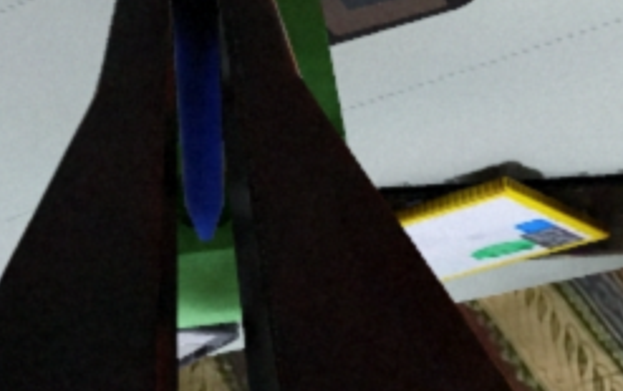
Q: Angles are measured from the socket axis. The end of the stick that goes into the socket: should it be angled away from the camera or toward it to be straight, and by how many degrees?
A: Away from the camera, 8°
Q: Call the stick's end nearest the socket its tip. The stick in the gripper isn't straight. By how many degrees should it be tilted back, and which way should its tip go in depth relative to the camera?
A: 8°, tip away from the camera
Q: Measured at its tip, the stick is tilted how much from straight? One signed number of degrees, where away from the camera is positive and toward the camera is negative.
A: -8°
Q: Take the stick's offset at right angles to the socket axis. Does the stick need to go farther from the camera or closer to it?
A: Farther from the camera, by 8.4 mm.
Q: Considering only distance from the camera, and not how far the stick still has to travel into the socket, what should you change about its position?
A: Move it farther from the camera
